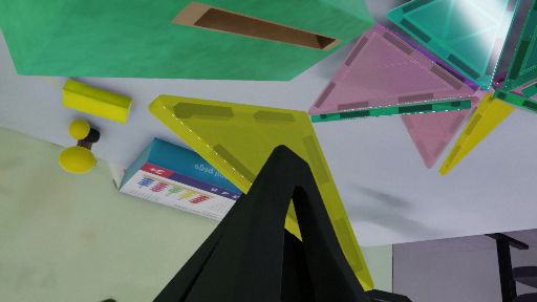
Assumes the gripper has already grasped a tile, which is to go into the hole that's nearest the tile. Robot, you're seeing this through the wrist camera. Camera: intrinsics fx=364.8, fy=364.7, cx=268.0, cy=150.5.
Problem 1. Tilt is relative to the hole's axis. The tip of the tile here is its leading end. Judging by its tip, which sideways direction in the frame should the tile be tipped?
Left
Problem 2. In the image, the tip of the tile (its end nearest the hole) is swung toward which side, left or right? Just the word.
right
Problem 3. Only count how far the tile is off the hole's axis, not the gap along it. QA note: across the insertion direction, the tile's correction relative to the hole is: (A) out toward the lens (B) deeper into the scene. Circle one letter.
A
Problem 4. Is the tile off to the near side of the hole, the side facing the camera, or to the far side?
far
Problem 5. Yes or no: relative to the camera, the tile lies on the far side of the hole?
Yes
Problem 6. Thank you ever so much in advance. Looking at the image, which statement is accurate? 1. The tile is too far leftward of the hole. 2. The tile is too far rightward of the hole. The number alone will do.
1
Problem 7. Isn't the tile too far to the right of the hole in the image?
No
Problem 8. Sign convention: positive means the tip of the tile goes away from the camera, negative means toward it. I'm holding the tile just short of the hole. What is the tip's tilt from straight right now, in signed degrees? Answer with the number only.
7
